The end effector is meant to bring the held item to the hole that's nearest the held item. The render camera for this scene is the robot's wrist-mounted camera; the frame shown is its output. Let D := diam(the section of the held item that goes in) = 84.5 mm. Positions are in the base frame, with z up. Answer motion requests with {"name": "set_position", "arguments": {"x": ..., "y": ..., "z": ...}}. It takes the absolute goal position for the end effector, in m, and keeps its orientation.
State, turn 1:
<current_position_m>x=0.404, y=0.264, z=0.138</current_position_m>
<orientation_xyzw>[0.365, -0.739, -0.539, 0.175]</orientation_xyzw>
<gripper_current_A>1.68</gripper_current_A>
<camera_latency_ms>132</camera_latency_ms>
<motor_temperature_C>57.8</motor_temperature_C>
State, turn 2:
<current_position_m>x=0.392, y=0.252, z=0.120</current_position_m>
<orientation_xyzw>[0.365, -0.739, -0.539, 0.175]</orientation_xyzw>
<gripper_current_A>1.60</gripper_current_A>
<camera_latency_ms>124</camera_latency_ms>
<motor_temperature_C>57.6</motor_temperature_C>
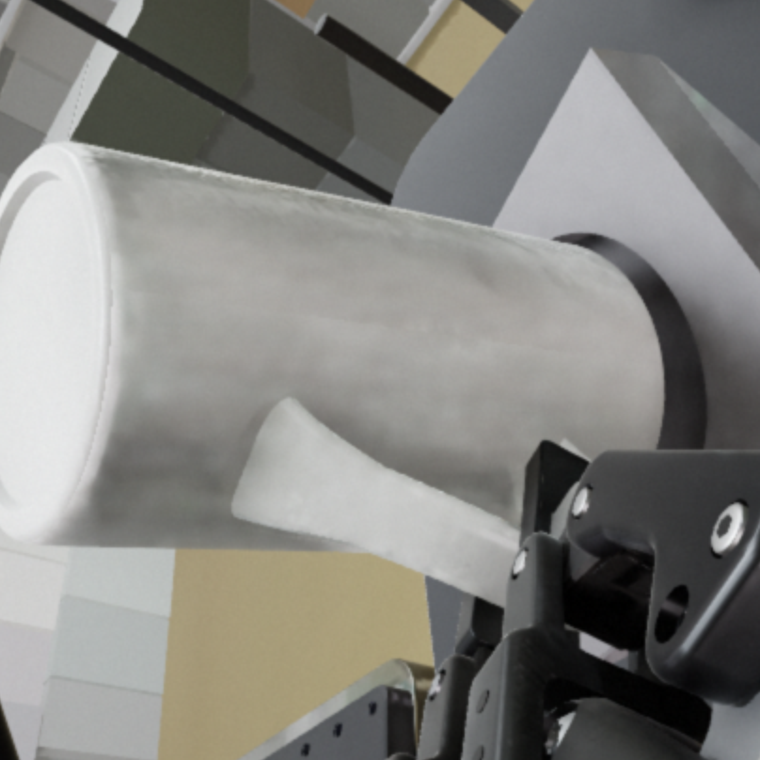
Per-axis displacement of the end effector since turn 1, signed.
x=-0.012, y=-0.012, z=-0.018
